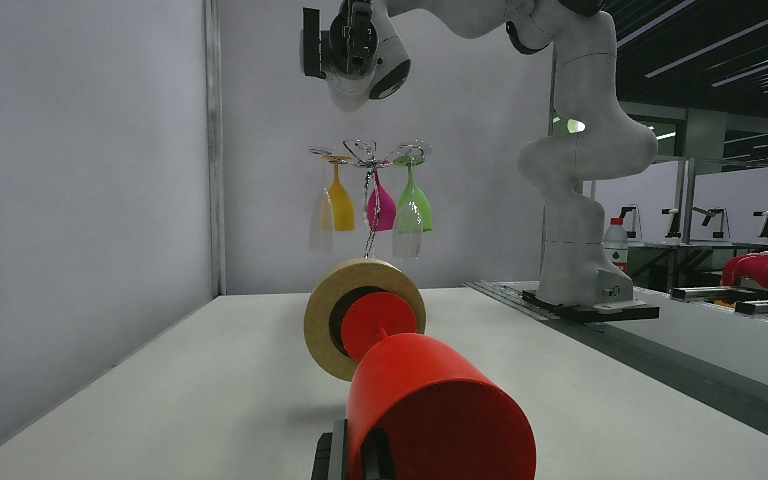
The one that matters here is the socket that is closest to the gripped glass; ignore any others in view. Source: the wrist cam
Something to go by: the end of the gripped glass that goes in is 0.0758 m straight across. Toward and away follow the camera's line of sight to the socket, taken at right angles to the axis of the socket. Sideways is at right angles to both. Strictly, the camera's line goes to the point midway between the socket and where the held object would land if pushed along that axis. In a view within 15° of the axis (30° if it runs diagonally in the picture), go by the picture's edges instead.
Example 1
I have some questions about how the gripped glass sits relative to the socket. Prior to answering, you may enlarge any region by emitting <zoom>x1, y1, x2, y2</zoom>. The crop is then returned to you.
<zoom>220, 140, 560, 480</zoom>
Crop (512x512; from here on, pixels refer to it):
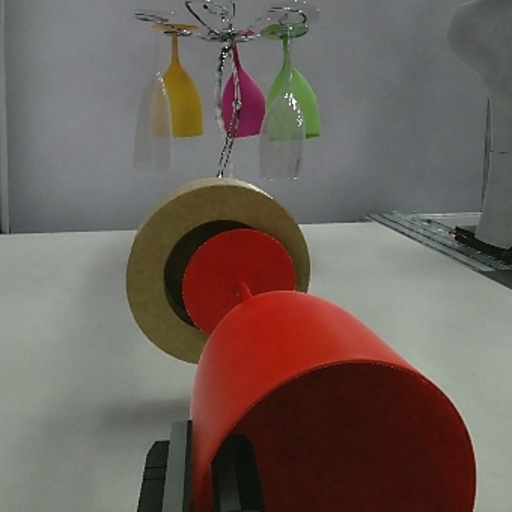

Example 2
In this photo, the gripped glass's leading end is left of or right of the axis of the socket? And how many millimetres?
right, 9.3 mm

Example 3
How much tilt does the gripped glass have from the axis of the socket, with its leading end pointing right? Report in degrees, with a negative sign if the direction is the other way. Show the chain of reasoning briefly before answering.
Leading end at x=240, y=285
50 mm back along its center line: x=255, y=318
If it were straight, that would be at x=255, y=320
The difference has a component of 1.1 px right
At about 1.84 px/mm, that's 1.1 / 1.84 = 0.6 mm
Its rear end leans asin(0.6 / 50) = 1° that way, so its leading end points left
Answer: -1

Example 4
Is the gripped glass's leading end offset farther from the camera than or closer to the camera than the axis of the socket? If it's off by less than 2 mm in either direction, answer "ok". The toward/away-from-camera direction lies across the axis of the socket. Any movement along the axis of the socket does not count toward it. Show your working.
Leading end at x=240, y=285, socket at x=221, y=276
Gap along the axis ≈ 3.5 mm
Pushed straight in, it lands at x=239, y=283
Its miss has a component of 12.8 px farther from the camera
Scale that way ≈ 1.42 px/mm
Offset = 12.8 / 1.42 = 9.0 mm
Answer: farther

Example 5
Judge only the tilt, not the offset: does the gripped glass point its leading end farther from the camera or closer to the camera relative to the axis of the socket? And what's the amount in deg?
farther, 1 deg
